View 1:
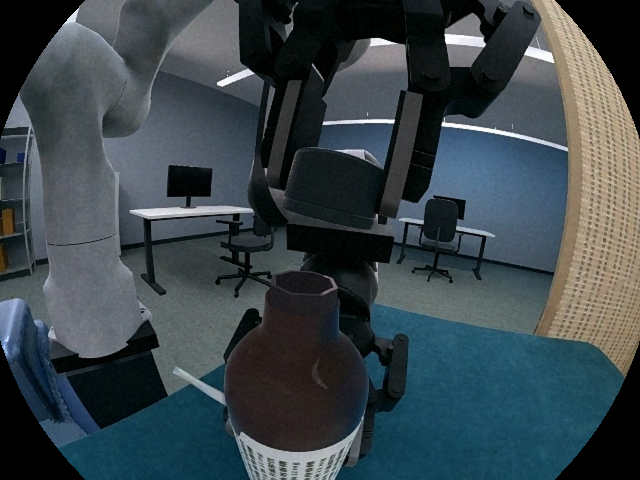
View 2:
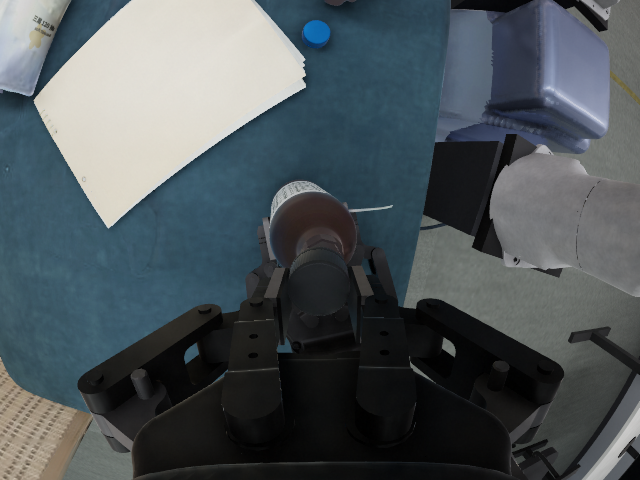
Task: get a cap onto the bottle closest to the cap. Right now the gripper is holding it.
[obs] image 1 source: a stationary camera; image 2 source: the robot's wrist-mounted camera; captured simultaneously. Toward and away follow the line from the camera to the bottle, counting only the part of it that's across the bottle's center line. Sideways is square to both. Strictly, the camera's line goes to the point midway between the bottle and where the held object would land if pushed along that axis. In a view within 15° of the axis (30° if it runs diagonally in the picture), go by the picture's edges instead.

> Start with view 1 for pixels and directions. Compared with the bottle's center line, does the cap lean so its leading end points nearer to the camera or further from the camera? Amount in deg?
0°
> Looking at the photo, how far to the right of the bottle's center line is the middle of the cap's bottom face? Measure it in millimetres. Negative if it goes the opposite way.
6.0
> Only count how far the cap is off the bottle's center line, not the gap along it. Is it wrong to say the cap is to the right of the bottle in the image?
No
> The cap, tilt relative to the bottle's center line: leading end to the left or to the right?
Left
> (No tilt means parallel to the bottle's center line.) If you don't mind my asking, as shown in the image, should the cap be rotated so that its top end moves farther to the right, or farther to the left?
Its top end should move 9° farther to the left.
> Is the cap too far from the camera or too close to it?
Too close to the camera, by 2.2 mm.
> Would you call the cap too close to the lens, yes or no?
Yes
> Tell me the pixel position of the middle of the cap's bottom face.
(326, 217)
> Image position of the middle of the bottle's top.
(303, 281)
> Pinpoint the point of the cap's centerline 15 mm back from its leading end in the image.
(338, 172)
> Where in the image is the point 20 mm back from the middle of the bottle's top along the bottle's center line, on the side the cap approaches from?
(307, 224)
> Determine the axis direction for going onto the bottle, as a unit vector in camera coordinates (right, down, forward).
[-0.09, 0.98, 0.19]
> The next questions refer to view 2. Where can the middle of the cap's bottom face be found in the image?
(319, 273)
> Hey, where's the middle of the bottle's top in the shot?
(324, 258)
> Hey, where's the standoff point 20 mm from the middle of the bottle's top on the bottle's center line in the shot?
(330, 270)
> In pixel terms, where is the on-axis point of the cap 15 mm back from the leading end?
(318, 286)
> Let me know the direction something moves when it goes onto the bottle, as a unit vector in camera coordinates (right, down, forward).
[-0.14, -0.26, 0.95]
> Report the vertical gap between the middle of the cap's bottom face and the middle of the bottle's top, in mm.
23.2 mm
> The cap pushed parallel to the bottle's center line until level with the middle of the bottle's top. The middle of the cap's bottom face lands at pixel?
(313, 259)
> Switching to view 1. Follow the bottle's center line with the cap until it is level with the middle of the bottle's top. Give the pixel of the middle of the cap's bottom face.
(320, 285)
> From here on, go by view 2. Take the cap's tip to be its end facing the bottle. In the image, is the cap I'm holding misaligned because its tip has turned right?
Yes
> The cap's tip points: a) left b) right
b
